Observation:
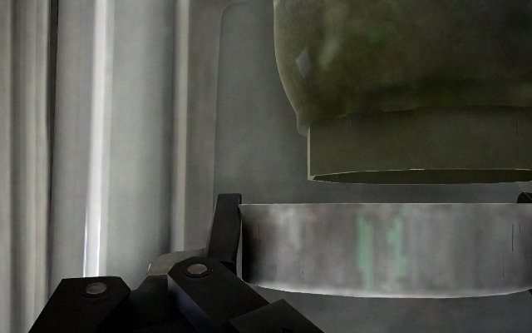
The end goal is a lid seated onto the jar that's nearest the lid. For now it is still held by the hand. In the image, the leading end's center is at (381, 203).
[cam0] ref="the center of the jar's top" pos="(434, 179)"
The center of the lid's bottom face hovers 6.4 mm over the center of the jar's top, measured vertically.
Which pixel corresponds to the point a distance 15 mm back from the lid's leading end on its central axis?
(382, 262)

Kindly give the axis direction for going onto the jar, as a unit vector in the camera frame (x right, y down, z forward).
[0.00, -1.00, 0.07]

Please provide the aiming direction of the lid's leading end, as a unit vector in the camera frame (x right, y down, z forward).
[0.00, -1.00, 0.07]

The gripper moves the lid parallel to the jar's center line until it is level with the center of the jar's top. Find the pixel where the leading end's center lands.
(381, 178)

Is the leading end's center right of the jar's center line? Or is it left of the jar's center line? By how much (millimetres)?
left, 13.5 mm

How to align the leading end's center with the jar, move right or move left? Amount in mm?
right, 13.5 mm

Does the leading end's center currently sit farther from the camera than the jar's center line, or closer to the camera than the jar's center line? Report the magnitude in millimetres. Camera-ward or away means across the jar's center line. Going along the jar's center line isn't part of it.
Hard to tell from this view: somewhere between 19.0 mm closer and 1.0 mm closer. I'd look again from closer, or from another side.
